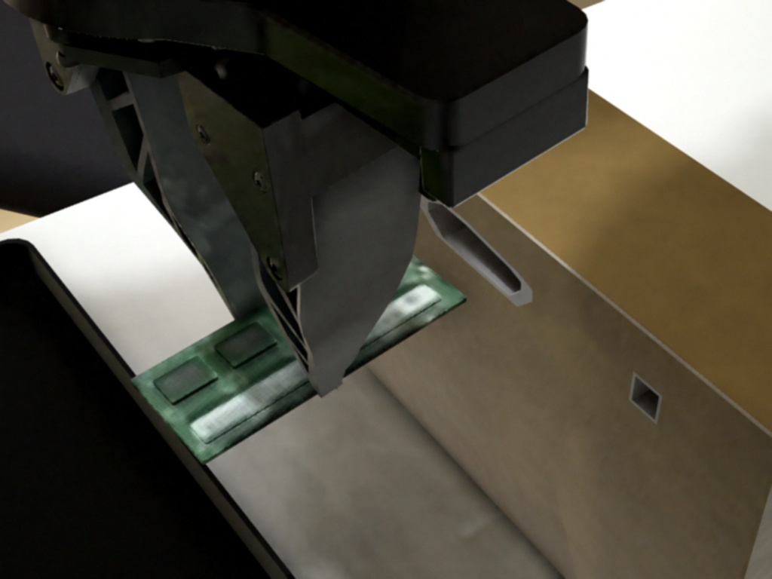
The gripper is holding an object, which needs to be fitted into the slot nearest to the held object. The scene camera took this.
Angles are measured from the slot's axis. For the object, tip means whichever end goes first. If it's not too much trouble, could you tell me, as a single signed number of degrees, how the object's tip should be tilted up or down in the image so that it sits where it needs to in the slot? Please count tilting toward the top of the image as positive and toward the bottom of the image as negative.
-6°
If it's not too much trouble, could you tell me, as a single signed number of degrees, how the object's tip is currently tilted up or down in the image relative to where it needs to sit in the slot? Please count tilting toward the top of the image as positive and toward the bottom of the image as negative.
+6°
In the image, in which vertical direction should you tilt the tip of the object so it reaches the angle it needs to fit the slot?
Down
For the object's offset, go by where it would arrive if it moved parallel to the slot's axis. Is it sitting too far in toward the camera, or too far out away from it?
Too far out away from it
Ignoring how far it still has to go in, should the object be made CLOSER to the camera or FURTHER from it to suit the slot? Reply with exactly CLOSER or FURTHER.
CLOSER
